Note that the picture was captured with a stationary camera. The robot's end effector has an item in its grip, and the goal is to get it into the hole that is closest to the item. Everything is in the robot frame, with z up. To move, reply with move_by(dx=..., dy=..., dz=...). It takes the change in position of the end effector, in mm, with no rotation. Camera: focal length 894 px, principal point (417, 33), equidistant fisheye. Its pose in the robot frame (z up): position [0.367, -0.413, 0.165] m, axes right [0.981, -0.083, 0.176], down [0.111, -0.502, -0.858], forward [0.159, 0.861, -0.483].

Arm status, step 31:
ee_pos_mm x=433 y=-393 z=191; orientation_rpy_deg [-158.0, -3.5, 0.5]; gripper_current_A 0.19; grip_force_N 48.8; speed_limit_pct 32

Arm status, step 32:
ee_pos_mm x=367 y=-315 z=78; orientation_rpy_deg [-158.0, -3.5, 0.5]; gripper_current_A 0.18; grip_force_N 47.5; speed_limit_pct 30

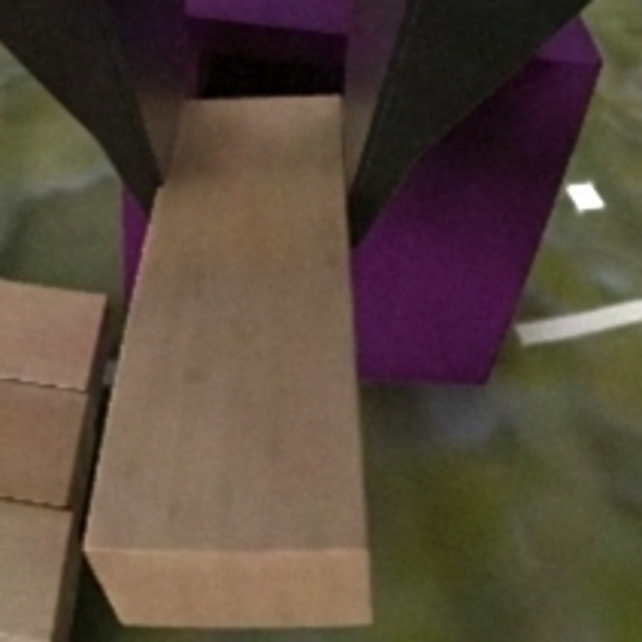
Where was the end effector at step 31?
x=433 y=-393 z=191

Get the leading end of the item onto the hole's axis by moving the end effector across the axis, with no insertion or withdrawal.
move_by(dx=2, dy=0, dz=1)
